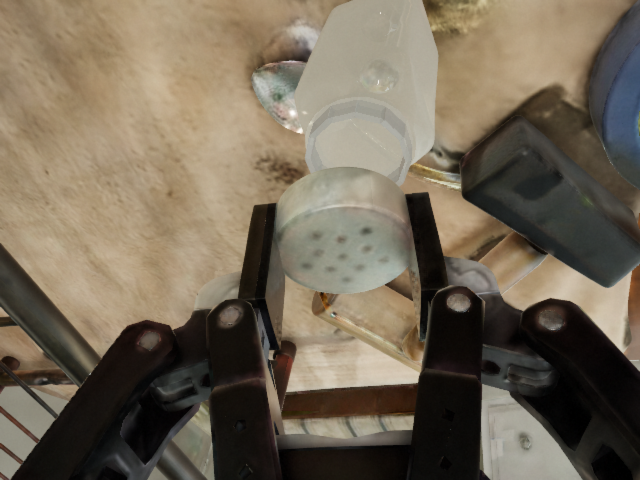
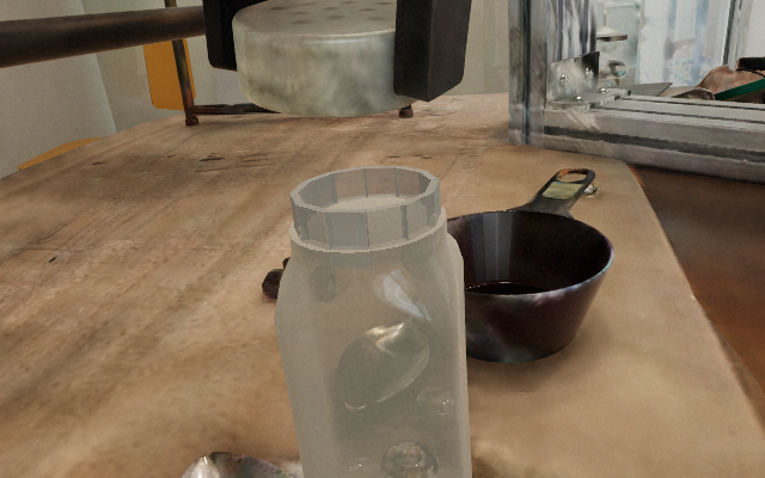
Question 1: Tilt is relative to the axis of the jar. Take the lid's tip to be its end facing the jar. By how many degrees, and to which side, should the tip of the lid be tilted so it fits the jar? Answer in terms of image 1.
10° to the right
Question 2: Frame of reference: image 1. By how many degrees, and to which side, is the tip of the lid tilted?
10° to the left
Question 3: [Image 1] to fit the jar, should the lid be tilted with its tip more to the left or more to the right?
right
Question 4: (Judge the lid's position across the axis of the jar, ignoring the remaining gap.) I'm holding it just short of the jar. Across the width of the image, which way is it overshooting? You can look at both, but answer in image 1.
To the left.
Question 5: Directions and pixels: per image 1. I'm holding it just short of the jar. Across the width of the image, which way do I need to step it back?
To the right.
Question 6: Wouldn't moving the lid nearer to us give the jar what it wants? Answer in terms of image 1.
Yes
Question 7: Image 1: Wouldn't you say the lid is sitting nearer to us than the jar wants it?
No
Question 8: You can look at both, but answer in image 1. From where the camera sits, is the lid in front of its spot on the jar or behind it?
behind
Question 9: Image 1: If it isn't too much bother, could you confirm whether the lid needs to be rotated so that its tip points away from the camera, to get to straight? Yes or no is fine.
Yes
